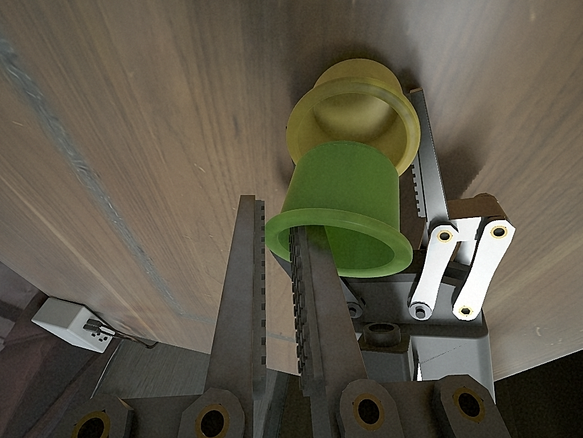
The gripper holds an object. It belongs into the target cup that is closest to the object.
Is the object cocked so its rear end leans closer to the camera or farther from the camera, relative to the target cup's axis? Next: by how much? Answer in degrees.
Farther, 13°

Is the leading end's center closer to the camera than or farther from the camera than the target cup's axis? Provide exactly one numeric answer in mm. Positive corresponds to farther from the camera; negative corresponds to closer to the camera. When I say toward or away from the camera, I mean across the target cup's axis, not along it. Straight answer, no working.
1.9

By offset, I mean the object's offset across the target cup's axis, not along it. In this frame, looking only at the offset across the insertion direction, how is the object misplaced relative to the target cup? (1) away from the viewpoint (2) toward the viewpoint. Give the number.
1

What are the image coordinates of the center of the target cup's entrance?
[349, 145]

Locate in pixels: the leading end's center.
[345, 172]

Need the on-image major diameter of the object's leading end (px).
94 px

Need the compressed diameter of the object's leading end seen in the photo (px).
57 px

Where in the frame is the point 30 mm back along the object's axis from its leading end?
[335, 242]

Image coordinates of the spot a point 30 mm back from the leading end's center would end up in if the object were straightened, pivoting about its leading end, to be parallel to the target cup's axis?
[337, 232]

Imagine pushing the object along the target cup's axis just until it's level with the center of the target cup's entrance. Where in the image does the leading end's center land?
[349, 149]
